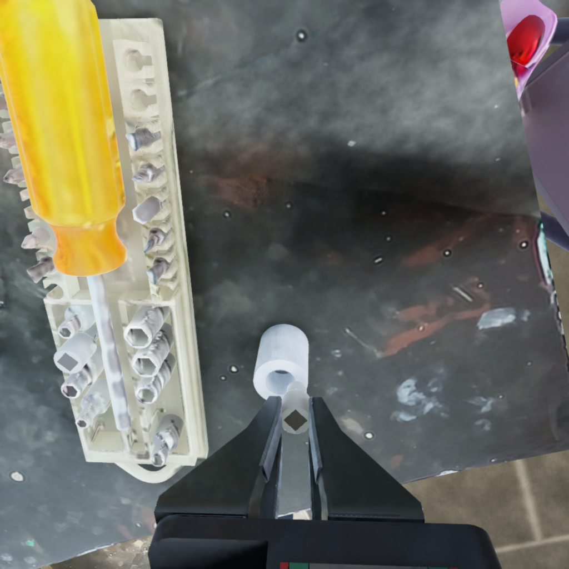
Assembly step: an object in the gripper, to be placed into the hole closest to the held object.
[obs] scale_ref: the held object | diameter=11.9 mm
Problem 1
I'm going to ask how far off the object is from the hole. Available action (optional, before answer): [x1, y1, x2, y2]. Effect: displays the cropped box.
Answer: [230, 350, 350, 470]
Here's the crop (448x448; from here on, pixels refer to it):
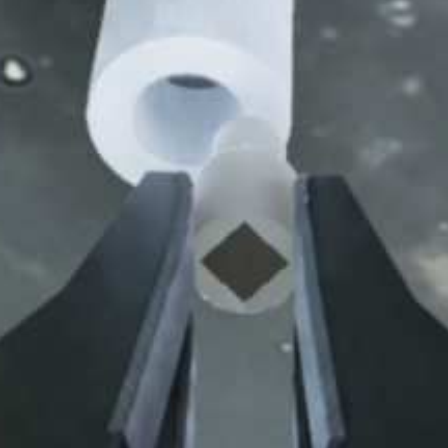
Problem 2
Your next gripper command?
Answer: Swing the object's rear end 12° to the far side, pivoting on its leading end. Shift the object 7.3 mm left and 0.6 mm to the near side. Then push it straight in.
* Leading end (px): [249, 148]
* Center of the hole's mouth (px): [187, 120]
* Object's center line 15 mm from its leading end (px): [246, 213]
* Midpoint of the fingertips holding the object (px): [245, 224]
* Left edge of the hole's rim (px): [131, 115]
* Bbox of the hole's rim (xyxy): [131, 73, 245, 166]
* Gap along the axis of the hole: 3.3 mm
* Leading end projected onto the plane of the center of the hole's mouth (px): [250, 129]
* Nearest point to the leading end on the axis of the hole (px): [186, 138]
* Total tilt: 12°
